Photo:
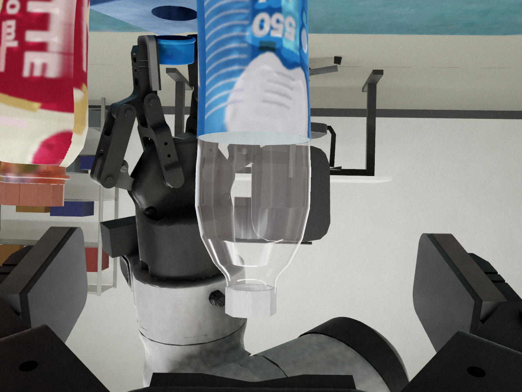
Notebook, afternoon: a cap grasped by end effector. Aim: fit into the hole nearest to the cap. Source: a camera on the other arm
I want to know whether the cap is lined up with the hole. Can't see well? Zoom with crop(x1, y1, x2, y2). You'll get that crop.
crop(130, 0, 230, 100)
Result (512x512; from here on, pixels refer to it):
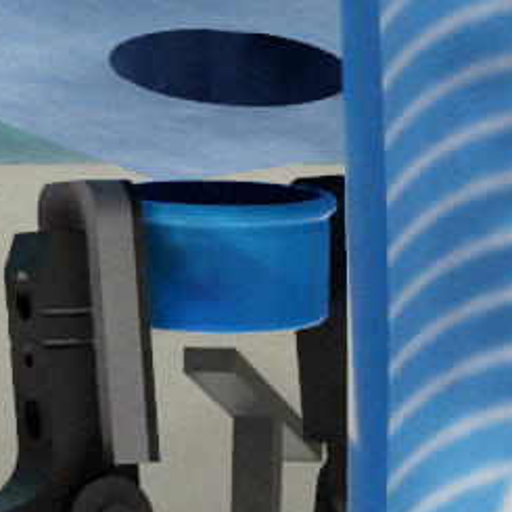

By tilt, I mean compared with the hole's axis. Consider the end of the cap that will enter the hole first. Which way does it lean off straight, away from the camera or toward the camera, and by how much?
Toward the camera, 20.3°

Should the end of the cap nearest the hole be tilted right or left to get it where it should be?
right

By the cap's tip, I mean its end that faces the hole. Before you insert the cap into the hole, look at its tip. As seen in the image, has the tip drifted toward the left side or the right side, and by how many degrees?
The left side, 2.2 degrees

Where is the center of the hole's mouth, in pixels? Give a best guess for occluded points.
(232, 69)

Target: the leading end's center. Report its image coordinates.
(219, 190)

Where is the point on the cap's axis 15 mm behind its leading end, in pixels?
(221, 300)

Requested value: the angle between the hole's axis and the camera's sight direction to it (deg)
72.8°

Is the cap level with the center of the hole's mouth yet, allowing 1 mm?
no

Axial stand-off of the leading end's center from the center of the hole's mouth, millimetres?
16.2 mm

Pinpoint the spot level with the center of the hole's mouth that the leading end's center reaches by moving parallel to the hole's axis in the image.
(222, 74)
